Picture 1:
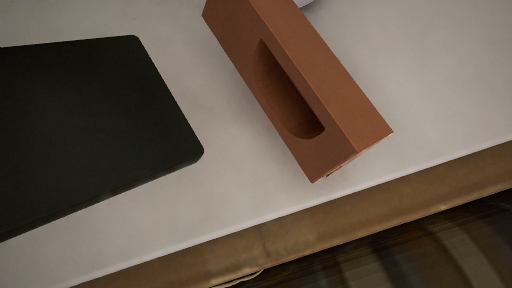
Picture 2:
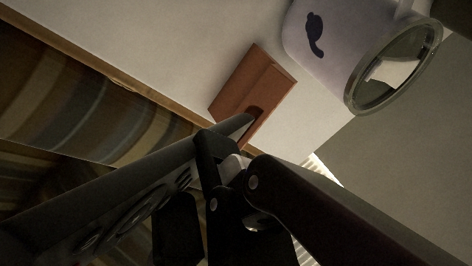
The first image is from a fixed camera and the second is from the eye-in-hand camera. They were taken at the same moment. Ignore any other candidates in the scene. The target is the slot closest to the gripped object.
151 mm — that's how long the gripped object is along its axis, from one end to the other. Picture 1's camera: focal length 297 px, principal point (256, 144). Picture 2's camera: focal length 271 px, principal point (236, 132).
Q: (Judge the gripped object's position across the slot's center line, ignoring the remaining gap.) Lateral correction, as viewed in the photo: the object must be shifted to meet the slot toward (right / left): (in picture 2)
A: Left
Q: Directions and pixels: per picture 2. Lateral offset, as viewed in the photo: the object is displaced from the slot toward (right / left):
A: Right
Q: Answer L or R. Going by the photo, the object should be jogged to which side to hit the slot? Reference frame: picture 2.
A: L
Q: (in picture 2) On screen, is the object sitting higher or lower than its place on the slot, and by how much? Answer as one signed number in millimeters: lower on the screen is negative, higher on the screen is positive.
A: +2.0 mm
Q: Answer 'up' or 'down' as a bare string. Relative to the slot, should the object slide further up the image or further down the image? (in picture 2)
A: down
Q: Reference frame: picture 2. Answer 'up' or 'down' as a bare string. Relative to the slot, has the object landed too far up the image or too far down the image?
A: up
